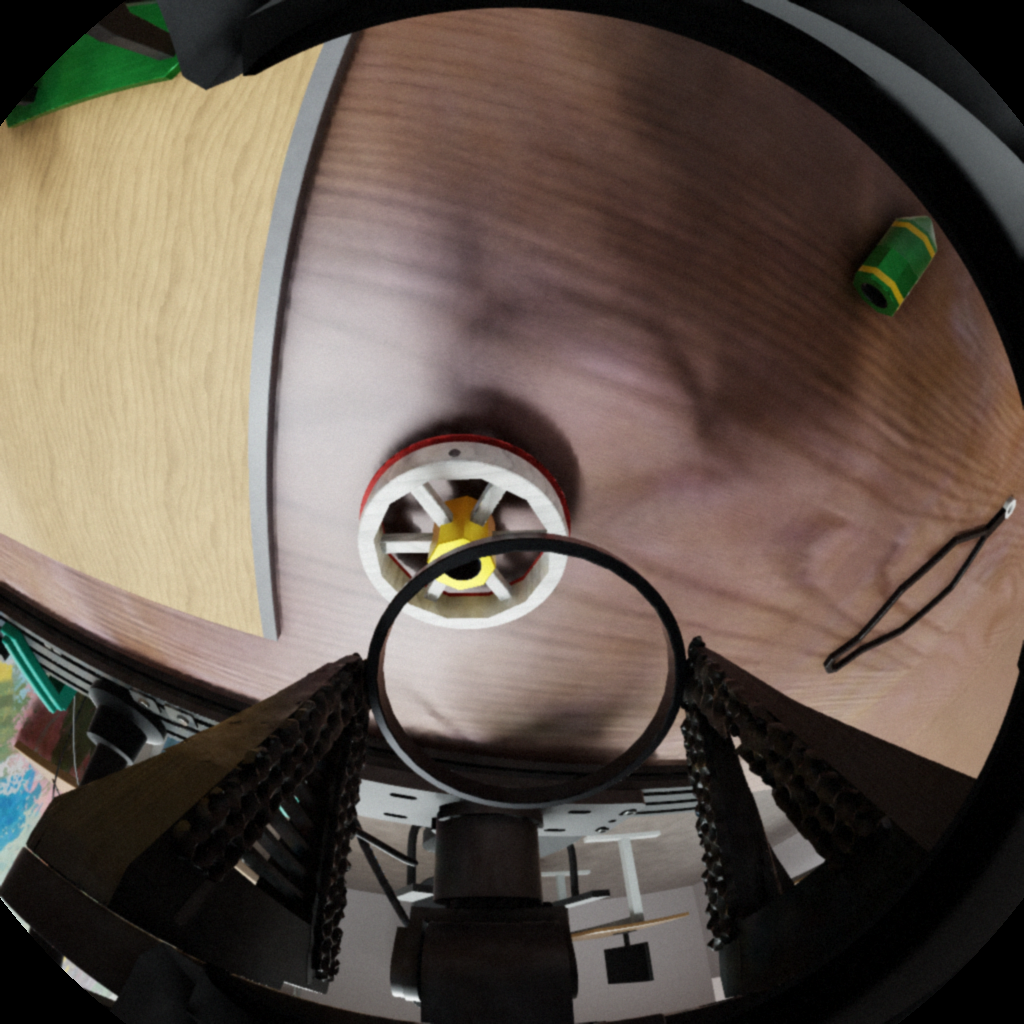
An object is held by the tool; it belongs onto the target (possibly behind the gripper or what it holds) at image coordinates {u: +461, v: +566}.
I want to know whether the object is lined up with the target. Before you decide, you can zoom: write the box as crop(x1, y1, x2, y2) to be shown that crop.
crop(190, 310, 730, 850)
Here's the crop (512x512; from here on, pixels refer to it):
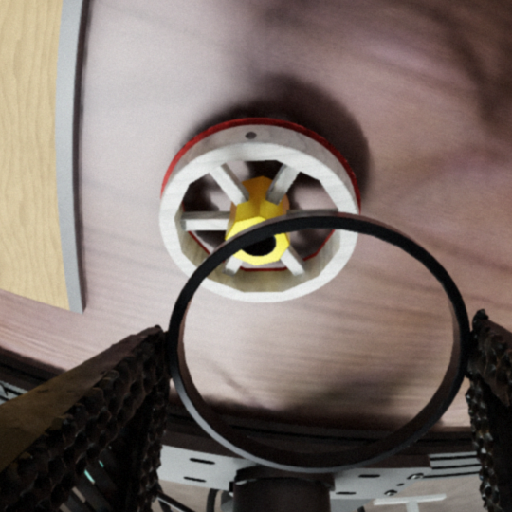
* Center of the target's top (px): [257, 242]
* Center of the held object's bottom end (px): [319, 355]
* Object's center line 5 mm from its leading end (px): [320, 366]
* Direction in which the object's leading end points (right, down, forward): [0.00, -0.15, 0.99]
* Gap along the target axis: 42 mm
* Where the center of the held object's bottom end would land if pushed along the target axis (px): [310, 246]

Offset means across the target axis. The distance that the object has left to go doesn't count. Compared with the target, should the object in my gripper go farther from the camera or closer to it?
It should go closer to the camera.

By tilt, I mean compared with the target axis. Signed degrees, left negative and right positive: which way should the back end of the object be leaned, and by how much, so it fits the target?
+2.9°

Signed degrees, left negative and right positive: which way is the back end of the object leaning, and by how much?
-2.9°

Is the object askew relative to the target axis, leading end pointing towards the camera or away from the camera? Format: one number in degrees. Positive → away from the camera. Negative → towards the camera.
23.1

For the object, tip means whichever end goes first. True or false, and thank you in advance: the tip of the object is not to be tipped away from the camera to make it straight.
True

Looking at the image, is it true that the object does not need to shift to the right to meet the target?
Yes

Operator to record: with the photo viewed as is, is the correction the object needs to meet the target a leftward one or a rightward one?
Leftward
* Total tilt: 23.3°
